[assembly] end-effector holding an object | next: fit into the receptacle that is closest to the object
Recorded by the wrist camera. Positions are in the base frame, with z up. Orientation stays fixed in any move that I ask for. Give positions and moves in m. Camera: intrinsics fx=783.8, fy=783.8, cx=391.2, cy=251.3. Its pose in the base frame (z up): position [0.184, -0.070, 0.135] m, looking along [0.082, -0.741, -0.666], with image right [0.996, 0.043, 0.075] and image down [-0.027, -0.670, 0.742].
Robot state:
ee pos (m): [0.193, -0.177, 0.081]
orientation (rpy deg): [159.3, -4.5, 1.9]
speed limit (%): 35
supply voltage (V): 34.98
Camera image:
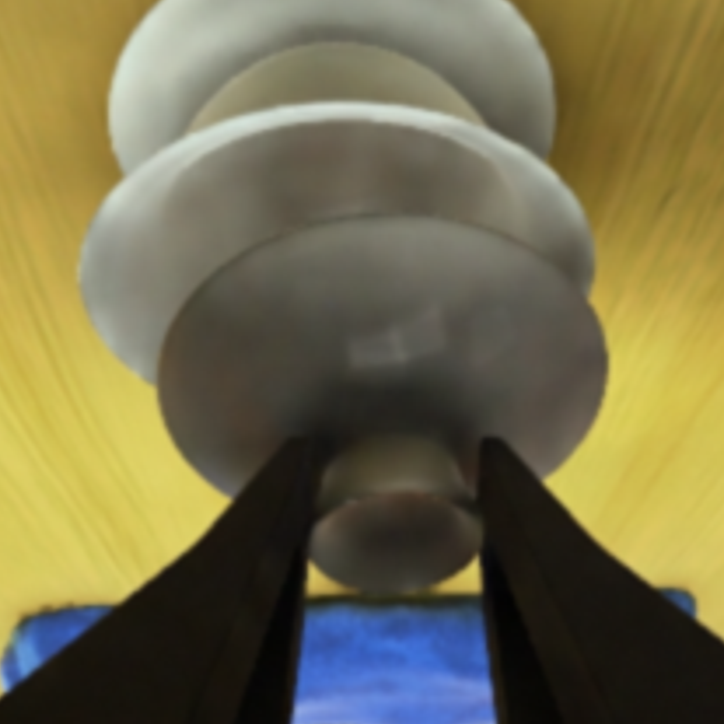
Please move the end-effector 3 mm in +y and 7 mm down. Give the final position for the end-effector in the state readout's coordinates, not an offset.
[0.193, -0.174, 0.074]

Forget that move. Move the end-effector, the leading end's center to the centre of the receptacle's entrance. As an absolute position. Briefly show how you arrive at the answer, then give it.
Now at [0.193, -0.177, 0.081]
Move by [-0.007, 0.006, -0.015]
x: 0.193 - 0.007 = 0.186
y: -0.177 + 0.006 = -0.171
z: 0.081 - 0.015 = 0.066
So: [0.186, -0.171, 0.066]
